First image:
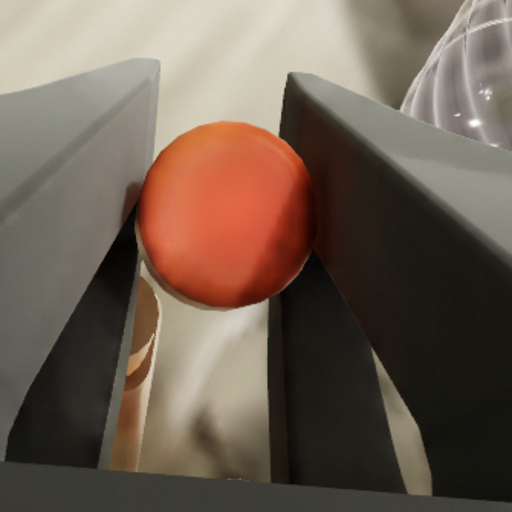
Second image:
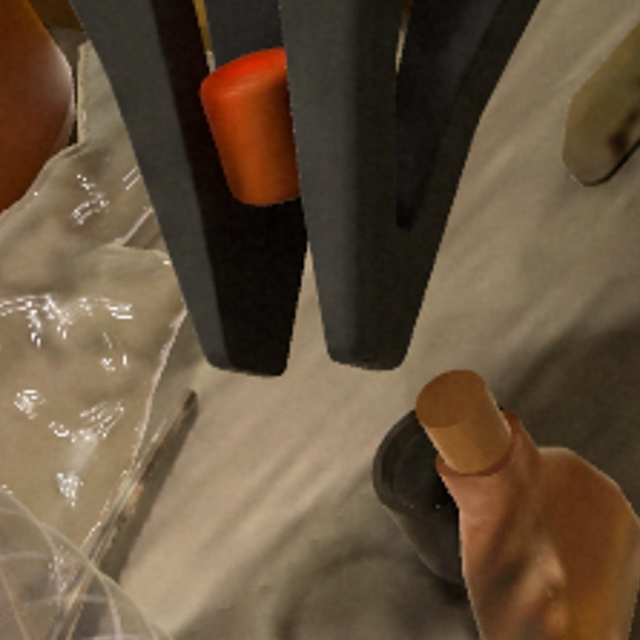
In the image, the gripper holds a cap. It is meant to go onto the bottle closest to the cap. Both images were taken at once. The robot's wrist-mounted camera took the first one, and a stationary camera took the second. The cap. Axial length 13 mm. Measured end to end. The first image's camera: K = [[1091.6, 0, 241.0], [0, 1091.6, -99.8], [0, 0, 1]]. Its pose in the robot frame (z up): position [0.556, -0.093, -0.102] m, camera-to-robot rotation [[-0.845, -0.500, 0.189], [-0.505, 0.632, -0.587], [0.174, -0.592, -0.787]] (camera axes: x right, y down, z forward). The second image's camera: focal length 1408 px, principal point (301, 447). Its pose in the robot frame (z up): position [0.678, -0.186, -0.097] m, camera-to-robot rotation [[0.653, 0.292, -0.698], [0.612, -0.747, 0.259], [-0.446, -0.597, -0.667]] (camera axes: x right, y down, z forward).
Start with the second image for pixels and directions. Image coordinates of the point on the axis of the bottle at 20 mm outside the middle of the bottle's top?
(383, 289)
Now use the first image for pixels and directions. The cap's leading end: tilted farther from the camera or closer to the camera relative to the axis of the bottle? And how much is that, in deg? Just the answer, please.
Farther, 18 degrees
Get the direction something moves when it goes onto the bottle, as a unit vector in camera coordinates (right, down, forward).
[-0.17, 0.59, 0.79]
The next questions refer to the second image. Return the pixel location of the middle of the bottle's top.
(449, 398)
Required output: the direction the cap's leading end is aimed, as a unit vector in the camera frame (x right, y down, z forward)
[0.29, 0.81, 0.51]
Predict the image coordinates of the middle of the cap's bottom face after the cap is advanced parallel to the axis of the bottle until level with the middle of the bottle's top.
(414, 384)
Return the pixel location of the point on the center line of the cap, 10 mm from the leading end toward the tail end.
(260, 97)
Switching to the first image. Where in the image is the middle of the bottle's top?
(113, 312)
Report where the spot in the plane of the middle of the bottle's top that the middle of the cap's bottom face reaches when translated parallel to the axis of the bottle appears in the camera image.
(163, 347)
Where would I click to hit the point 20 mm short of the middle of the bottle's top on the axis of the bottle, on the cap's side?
(132, 245)
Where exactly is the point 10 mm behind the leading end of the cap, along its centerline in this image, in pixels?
(226, 214)
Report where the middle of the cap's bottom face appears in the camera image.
(217, 223)
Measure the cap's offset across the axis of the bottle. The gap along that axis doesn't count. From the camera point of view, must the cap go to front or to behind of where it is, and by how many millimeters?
To behind, 1.6 mm
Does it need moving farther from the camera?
Yes.
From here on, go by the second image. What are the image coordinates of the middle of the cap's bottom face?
(288, 182)
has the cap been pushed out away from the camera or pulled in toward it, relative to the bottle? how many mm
pushed out away from the camera, 5.5 mm
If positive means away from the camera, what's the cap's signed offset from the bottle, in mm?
+5.5 mm
